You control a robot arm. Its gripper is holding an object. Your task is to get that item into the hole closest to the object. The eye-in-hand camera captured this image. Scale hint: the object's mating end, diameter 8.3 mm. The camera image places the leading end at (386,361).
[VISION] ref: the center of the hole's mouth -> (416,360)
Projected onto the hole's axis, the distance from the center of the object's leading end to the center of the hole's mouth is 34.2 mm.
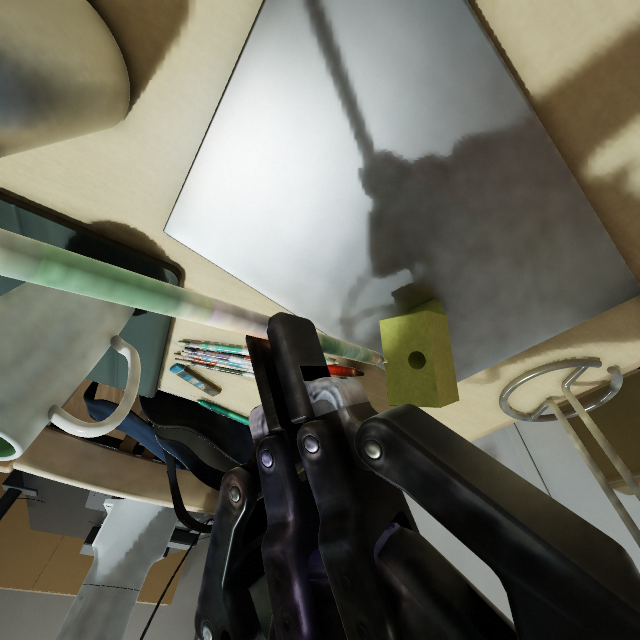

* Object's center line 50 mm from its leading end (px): (347,350)
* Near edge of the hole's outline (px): (425,359)
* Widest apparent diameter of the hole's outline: 19 px
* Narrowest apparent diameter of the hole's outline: 17 px
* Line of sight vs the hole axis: 24.5°
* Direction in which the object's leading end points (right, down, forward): [0.60, 0.23, 0.77]
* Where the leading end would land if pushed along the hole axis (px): (410,360)

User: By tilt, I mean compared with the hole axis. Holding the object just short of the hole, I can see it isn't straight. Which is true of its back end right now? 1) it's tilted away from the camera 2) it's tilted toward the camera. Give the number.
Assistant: 2

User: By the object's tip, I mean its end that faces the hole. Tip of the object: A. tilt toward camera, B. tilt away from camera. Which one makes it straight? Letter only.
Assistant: A

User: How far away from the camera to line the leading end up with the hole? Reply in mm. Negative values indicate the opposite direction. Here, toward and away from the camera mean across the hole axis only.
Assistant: -5.2

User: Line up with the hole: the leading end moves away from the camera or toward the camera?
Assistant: Toward

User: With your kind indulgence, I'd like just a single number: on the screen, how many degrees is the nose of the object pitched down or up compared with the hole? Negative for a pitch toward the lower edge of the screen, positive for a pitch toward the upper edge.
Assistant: -7.9°

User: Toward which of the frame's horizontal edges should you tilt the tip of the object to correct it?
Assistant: Toward the top edge
